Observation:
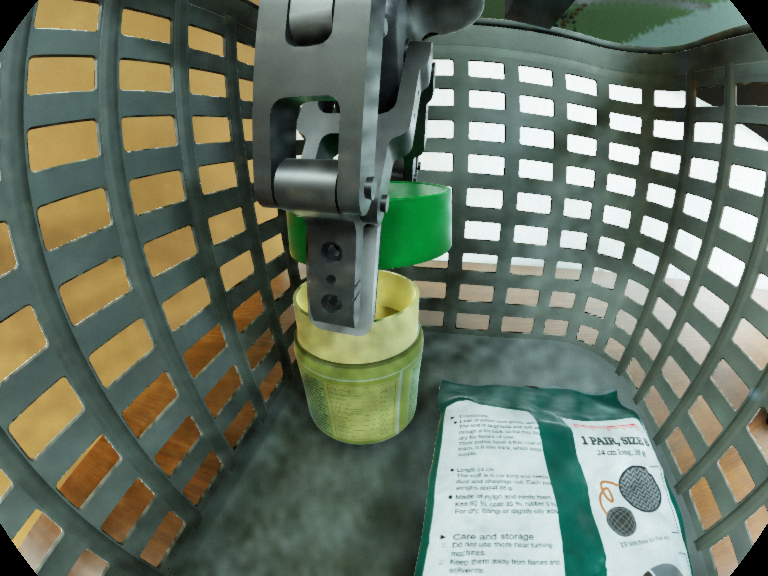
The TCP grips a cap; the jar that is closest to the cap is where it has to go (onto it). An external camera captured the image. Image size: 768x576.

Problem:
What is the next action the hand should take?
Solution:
Shift the cap 7.5 mm to the left and 9.2 mm further from the camera. Then guide it straight on.
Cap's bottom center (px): (370, 241)
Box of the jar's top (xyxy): [292, 268, 419, 324]
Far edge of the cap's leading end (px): (368, 223)
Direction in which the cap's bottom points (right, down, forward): [0.04, 0.91, 0.42]
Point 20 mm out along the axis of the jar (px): (354, 251)
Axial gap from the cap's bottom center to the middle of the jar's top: 27.4 mm
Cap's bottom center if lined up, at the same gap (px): (353, 236)
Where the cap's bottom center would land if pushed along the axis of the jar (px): (372, 299)
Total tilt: 2 deg
